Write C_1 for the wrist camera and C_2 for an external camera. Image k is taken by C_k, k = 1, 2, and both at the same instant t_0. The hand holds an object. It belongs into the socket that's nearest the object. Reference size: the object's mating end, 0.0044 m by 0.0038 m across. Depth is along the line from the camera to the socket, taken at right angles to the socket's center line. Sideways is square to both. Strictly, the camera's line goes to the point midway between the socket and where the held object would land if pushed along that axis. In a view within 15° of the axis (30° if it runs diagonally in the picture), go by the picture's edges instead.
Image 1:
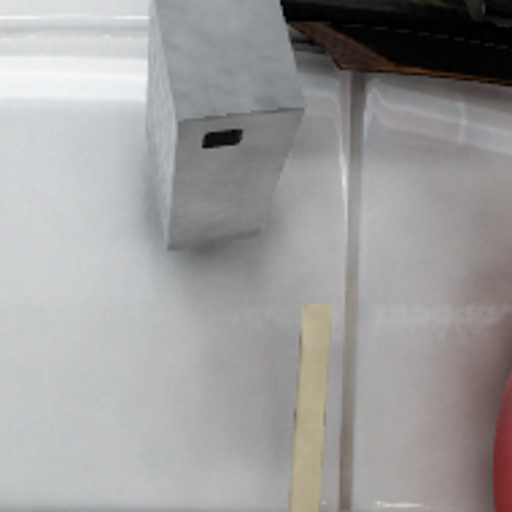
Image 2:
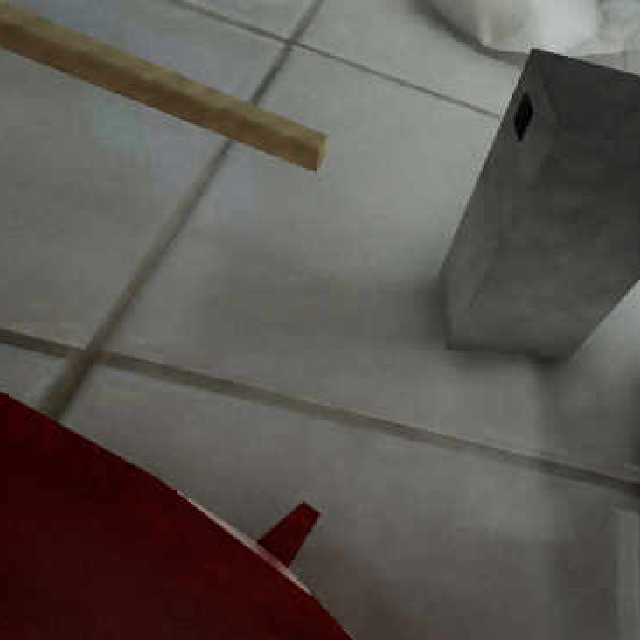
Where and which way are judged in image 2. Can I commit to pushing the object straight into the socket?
Not yet. Swing the object's tail end 12 deg down in the image and 12 deg toward the camera, pivoting on its leading end. Twist it 11 deg clockwise, as seen from its tail end. Shift the object 9.7 mm up in the image and 5.4 mm away from the camera. Then slide it straight in.
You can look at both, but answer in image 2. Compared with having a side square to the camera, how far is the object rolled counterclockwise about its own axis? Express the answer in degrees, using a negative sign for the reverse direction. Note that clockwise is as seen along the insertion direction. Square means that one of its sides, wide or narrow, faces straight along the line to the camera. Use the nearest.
-28
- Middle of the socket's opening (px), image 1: [222, 138]
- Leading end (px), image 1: [317, 308]
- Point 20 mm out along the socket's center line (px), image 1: [246, 254]
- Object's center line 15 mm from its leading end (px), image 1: [311, 401]
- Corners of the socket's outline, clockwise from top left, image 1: [204, 133], [243, 128], [239, 144], [201, 149]
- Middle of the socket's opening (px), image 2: [522, 116]
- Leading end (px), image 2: [321, 154]
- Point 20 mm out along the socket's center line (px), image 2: [390, 88]
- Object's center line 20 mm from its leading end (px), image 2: [164, 90]
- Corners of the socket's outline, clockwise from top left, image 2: [526, 88], [533, 113], [519, 144], [512, 120]
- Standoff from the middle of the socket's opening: 28.6 mm
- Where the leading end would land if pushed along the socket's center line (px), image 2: [521, 188]
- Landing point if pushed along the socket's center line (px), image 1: [281, 146]
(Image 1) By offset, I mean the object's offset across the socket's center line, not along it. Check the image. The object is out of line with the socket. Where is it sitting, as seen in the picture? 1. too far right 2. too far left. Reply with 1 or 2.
1
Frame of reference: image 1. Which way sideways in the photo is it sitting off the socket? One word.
right
